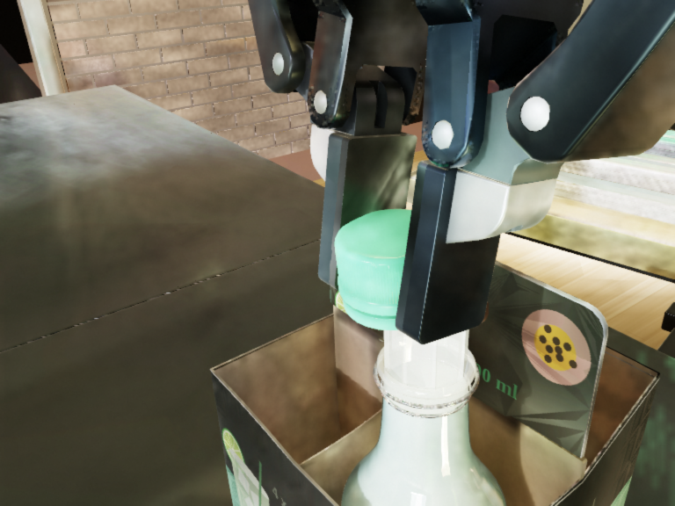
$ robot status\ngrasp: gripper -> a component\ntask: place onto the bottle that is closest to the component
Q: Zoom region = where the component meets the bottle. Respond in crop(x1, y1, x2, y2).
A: crop(280, 210, 520, 450)
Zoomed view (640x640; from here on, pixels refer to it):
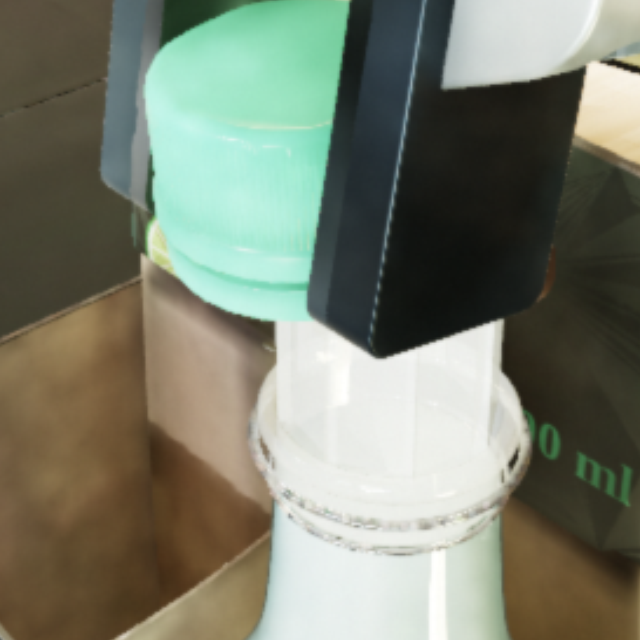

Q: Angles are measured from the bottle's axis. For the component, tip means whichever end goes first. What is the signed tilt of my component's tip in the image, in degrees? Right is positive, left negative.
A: 4°

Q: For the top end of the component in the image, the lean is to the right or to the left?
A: left

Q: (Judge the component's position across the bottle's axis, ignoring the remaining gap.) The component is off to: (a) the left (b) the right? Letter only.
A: a

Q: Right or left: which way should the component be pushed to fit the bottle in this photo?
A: It should be pushed to the right.

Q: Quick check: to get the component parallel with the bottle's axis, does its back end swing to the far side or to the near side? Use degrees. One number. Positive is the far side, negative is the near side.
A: +3

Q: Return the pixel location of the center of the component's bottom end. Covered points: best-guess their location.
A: [306, 236]

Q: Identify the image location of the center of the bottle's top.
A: [390, 285]

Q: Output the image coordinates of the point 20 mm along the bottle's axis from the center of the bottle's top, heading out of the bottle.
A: [394, 89]

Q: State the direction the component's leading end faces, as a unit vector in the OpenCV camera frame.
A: [0.12, 0.86, 0.50]

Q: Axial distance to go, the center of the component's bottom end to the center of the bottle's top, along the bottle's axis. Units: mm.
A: 5.3 mm

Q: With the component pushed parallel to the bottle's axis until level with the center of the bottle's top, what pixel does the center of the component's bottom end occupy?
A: [307, 284]
